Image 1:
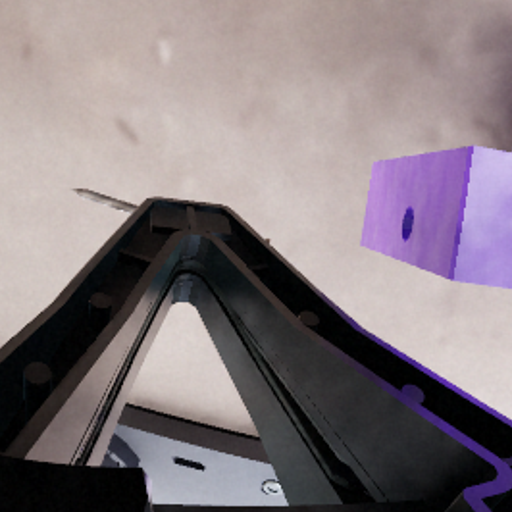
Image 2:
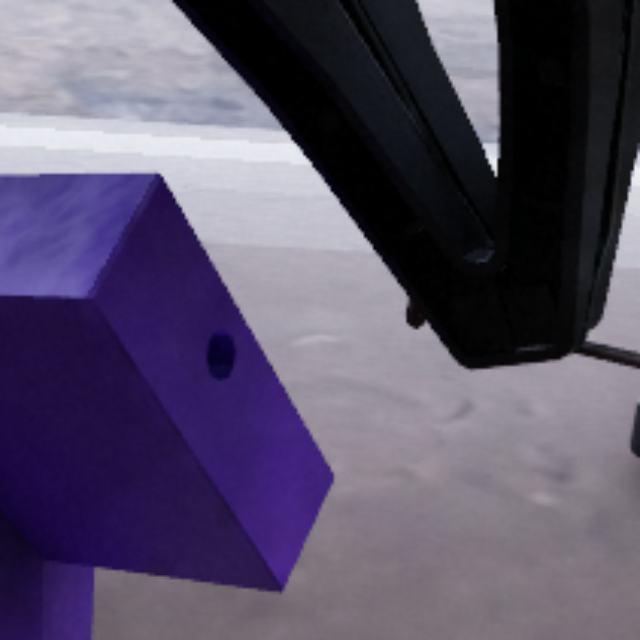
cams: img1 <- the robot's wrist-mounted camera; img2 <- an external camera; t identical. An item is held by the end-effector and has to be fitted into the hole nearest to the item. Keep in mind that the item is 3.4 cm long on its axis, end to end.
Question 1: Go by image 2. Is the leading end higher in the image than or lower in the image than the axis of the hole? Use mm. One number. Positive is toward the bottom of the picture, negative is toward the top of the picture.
-6.1
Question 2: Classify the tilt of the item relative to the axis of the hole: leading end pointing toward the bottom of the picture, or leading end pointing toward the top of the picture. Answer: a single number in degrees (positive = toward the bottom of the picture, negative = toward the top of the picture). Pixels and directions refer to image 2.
-9.7
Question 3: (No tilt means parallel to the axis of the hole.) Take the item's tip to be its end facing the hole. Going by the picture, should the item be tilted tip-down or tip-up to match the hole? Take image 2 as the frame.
tip-down
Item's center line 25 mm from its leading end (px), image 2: [624, 357]
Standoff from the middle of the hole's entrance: 22.2 mm
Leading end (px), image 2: [415, 308]
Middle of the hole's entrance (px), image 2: [221, 355]
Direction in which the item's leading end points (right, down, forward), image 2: [-0.80, -0.27, 0.54]
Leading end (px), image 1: [267, 251]
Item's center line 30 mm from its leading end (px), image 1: [90, 195]
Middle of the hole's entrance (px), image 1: [407, 223]
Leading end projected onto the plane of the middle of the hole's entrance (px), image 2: [246, 303]
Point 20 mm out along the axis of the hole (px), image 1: [288, 205]
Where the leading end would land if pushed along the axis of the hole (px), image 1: [400, 270]
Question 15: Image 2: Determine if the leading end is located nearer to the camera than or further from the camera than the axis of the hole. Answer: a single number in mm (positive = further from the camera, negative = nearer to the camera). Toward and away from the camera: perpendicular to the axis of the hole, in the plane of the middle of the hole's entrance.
4.9
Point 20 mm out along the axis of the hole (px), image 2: [374, 363]
